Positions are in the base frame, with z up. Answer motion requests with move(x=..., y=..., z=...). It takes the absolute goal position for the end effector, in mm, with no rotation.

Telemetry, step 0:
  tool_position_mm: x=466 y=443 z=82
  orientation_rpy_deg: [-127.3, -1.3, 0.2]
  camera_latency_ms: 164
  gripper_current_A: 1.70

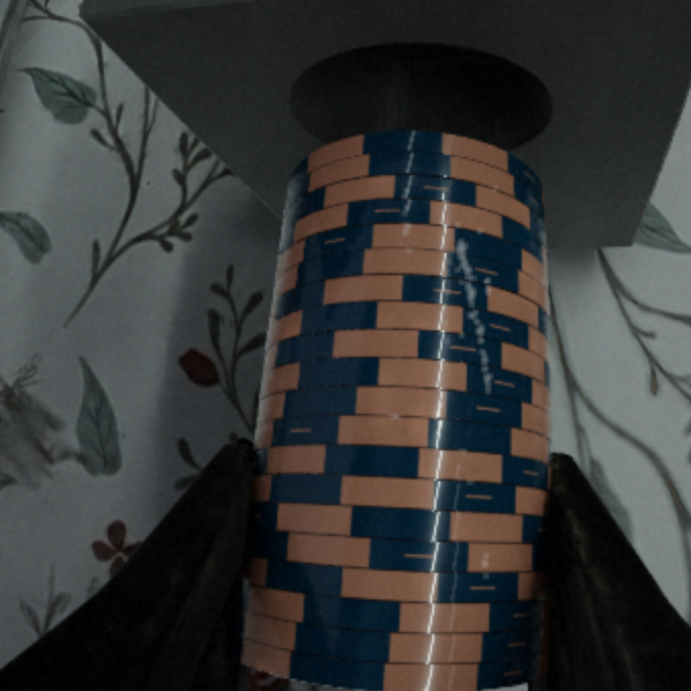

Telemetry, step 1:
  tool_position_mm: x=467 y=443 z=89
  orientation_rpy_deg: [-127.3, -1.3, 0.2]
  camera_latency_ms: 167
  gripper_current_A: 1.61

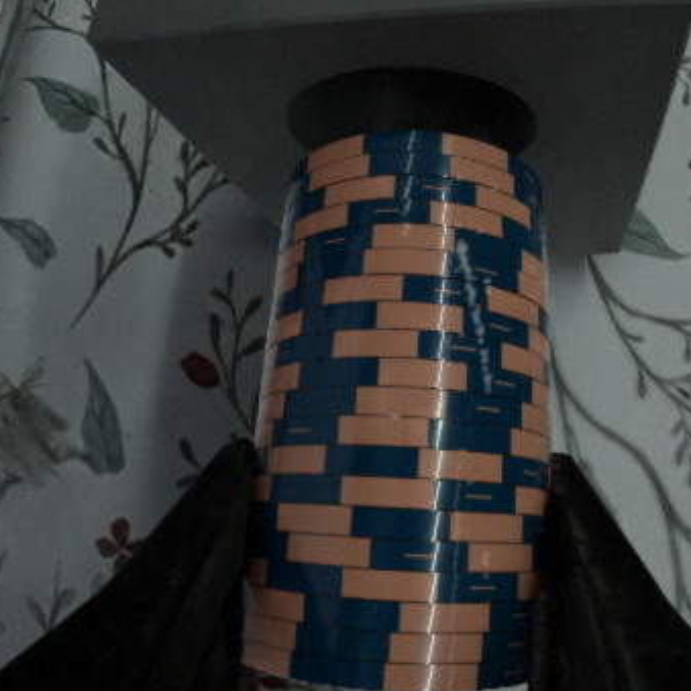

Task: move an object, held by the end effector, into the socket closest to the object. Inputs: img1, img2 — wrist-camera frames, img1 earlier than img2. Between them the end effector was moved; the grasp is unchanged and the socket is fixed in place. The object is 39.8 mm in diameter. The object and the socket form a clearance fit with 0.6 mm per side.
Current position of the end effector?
x=467 y=443 z=89
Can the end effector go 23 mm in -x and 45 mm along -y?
move(x=444, y=398, z=89)
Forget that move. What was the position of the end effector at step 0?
x=466 y=443 z=82
